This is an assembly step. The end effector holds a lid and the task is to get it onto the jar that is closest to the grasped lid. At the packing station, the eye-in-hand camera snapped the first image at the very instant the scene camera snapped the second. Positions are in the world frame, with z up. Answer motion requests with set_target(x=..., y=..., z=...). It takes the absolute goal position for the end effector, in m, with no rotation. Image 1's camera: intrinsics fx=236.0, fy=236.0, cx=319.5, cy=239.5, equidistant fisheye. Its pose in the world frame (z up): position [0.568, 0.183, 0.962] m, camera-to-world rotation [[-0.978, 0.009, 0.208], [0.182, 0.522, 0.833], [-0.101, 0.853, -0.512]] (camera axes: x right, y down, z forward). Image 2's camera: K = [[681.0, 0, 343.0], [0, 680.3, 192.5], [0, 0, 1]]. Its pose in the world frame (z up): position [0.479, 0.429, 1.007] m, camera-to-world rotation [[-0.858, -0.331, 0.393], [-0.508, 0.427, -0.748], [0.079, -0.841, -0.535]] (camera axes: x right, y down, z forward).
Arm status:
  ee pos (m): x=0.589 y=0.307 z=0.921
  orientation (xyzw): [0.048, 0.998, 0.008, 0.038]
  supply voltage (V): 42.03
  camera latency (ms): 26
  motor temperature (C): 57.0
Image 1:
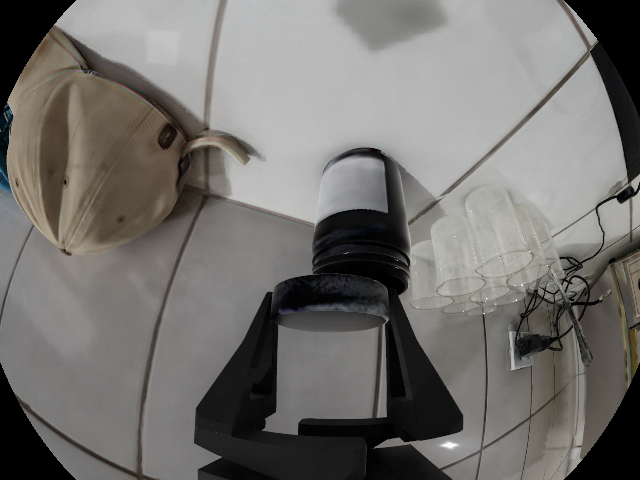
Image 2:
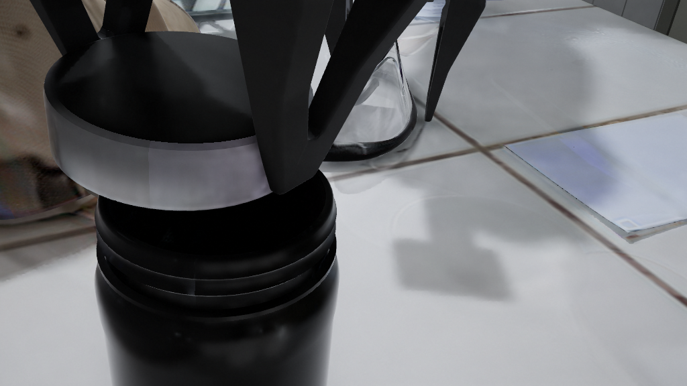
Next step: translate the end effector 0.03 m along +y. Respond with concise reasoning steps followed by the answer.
Now at x=0.589 y=0.307 z=0.921
Move by x=0.000 y=0.030 z=0.000
x: 0.589 + 0.000 = 0.589
y: 0.307 + 0.030 = 0.337
z: 0.921 + 0.000 = 0.921
Final answer: set_target(x=0.589, y=0.337, z=0.921)
